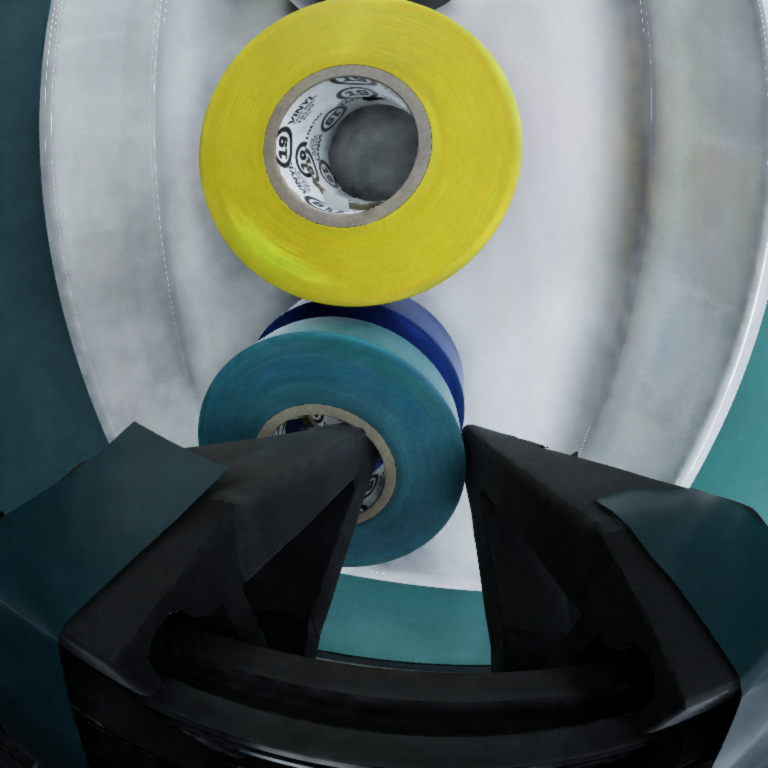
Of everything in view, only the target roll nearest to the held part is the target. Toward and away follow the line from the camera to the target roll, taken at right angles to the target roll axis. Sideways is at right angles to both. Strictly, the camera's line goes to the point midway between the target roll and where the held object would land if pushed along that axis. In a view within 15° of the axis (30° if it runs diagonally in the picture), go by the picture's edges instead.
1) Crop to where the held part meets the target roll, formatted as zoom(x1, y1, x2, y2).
zoom(130, 270, 500, 640)
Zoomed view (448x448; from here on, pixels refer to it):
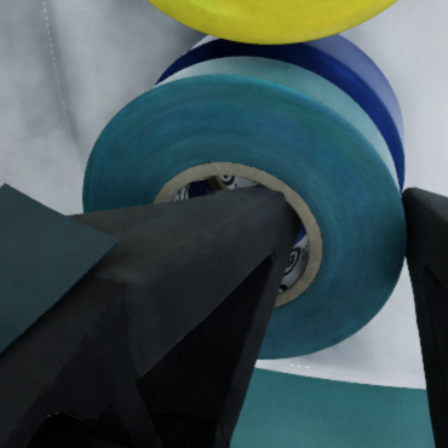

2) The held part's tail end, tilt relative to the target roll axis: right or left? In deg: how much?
right, 1°

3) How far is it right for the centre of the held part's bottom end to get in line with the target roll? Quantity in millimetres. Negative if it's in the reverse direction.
0

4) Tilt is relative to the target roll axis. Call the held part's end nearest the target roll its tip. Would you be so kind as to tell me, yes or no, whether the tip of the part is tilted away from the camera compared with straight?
Yes

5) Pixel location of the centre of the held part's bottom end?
(250, 202)

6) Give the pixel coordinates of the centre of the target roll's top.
(264, 169)

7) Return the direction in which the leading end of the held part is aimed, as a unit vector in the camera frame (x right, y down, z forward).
[0.09, -0.35, 0.93]

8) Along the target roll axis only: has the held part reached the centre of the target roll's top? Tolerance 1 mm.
no

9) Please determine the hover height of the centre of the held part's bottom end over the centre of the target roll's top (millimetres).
15 mm

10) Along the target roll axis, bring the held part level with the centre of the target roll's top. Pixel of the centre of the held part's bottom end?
(265, 170)
